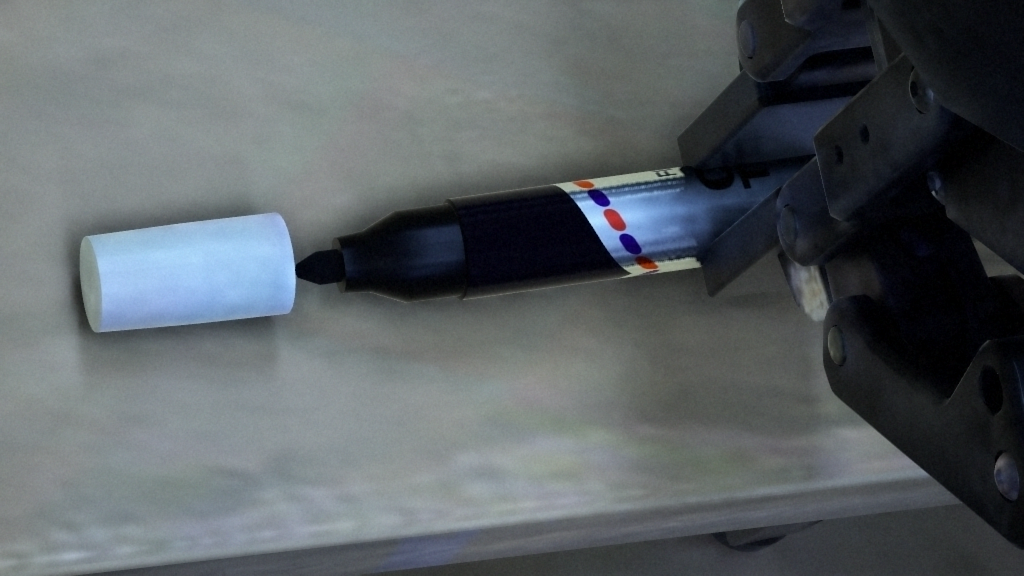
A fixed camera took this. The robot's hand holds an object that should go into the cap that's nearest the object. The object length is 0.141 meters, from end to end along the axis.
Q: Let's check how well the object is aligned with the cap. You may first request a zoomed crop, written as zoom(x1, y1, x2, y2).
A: zoom(210, 90, 510, 390)
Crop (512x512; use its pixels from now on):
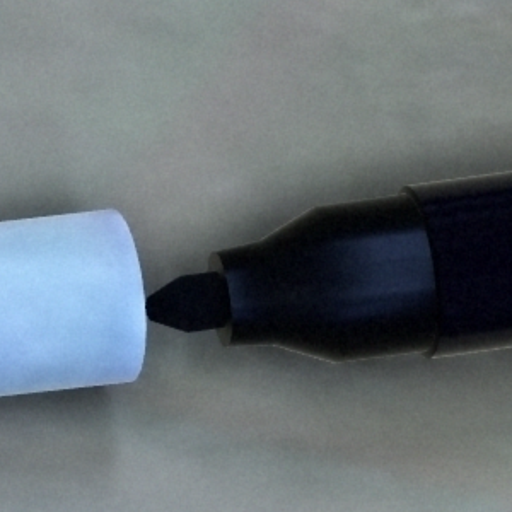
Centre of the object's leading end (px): [144, 309]
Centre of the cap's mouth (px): [121, 295]
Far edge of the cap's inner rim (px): [99, 298]
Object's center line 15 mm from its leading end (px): [319, 285]
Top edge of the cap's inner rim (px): [111, 211]
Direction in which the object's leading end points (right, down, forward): [-0.95, 0.13, -0.27]
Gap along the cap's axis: 1.4 mm
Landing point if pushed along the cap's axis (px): [128, 311]
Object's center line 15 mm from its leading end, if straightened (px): [317, 290]

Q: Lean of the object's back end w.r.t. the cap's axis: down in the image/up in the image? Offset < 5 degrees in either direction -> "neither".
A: neither

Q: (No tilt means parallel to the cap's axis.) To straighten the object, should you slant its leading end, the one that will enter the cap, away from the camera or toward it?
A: toward

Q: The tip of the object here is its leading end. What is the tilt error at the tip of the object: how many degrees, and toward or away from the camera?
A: 4° away from the camera

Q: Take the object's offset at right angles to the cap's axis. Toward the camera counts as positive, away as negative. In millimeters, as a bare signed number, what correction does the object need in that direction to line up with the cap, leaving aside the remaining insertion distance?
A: -1.8

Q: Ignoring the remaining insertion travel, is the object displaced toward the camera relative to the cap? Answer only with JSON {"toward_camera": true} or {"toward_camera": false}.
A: {"toward_camera": true}
